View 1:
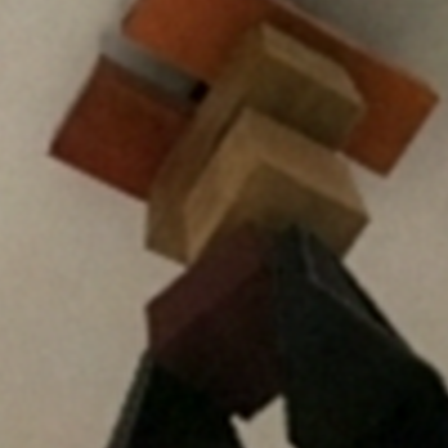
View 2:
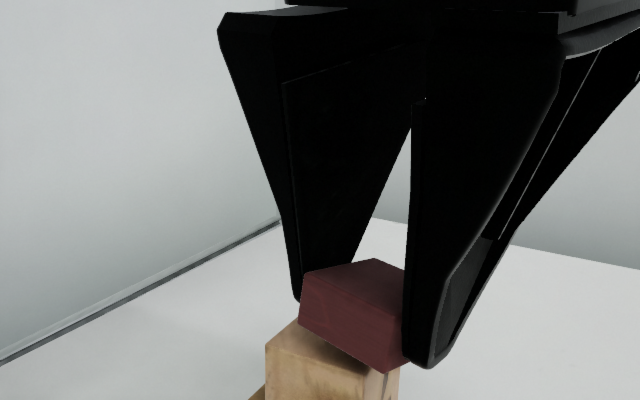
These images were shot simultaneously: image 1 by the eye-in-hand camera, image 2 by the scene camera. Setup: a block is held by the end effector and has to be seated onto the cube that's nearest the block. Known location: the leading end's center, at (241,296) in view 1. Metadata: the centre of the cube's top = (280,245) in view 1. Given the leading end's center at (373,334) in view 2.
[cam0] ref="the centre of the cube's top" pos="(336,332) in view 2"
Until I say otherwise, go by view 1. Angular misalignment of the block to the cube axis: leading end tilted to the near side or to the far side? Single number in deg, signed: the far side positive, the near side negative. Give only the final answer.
-8
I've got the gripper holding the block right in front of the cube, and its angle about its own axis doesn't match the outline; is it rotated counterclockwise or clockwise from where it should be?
It's rotated 16° clockwise from where it should be.
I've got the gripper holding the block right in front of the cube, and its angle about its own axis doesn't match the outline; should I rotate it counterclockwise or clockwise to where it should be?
Rotate it 16° counterclockwise.
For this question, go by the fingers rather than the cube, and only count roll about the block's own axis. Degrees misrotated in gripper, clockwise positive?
+2°
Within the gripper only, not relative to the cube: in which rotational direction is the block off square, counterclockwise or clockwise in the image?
Clockwise
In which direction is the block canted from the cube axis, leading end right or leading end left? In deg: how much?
Left, 2 degrees
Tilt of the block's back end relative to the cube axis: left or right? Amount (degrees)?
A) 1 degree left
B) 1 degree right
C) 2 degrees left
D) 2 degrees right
D
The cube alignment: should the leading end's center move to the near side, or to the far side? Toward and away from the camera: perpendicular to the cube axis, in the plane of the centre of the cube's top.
Near side
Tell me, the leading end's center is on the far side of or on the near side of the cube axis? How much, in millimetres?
Far side, 7.1 mm
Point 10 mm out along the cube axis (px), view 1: (287,272)
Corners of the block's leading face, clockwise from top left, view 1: (142,303), (248,215), (336,289), (236,370)
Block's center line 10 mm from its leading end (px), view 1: (249,331)
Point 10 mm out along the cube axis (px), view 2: (337,300)
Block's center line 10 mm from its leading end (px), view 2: (379,299)
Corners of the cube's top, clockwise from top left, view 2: (262,343), (315,299), (405,322), (363,375)
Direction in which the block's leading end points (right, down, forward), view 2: [-0.15, 0.96, 0.22]
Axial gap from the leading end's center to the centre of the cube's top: 4.4 mm
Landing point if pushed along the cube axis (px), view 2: (372,349)
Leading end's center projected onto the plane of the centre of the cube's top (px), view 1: (240,284)
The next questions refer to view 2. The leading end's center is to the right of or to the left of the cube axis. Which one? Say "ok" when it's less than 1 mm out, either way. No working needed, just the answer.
Right
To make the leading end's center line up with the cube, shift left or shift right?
Left
